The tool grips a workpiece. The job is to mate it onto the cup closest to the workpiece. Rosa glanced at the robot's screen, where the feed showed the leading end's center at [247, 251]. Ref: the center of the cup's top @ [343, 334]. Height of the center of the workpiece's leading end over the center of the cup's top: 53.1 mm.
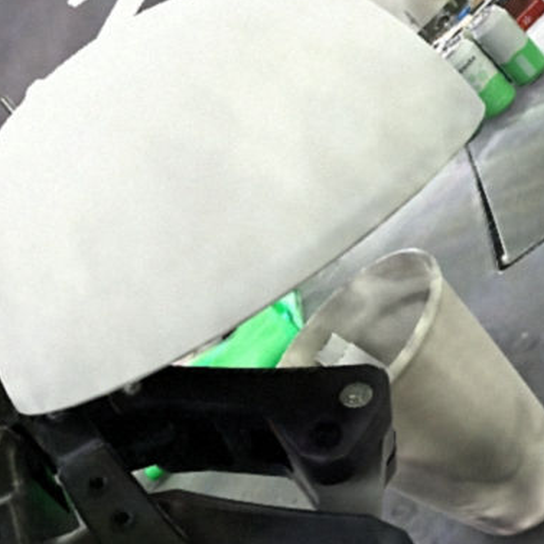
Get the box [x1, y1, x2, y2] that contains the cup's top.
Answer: [263, 247, 435, 433]
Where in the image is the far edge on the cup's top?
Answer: [315, 310]
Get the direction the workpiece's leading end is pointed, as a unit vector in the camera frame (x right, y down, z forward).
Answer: [0.55, 0.83, -0.06]
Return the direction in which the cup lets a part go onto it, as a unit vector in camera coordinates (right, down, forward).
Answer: [0.73, 0.69, 0.01]
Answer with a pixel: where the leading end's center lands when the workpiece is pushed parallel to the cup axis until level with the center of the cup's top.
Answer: [357, 349]
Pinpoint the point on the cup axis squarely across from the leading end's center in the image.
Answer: [244, 245]
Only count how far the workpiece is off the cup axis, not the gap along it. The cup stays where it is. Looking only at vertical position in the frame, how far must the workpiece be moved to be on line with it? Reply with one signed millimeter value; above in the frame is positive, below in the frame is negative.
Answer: +0.9 mm
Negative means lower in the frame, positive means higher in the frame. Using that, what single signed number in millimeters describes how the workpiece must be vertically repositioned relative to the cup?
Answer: +0.9 mm
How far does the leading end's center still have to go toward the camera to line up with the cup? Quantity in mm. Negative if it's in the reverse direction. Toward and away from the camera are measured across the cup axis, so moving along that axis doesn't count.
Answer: -18.3
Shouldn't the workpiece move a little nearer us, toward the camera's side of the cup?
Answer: No
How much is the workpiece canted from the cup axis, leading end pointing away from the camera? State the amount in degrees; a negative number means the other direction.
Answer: -2
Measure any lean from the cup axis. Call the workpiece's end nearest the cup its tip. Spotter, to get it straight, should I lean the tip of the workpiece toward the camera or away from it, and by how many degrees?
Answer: Away from the camera, 2°
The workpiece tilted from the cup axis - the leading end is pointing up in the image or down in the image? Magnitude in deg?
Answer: down, 14°
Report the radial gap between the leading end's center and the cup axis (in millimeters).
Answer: 18.4 mm
